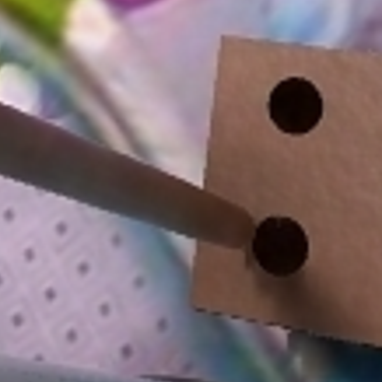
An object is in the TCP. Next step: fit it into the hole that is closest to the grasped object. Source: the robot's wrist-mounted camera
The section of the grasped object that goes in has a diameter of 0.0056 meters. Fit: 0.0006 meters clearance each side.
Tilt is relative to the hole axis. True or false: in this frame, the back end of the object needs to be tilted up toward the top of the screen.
False

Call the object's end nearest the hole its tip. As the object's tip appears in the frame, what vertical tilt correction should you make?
Tip tilted up

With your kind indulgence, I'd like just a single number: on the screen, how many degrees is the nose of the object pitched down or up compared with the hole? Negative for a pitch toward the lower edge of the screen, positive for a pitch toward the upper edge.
-2°

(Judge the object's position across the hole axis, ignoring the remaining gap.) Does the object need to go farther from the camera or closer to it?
Closer to the camera, by 3.3 mm.

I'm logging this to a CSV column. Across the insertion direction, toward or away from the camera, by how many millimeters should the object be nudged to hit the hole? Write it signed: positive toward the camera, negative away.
3.3

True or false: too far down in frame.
False

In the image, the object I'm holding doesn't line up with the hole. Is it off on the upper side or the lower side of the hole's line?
upper

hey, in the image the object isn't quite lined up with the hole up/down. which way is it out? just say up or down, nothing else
up

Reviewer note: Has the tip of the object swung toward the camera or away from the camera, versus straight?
The tip has swung 4° away from the camera.

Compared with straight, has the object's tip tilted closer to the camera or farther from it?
Farther from the camera.

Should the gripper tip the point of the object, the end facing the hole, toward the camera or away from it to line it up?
Toward the camera
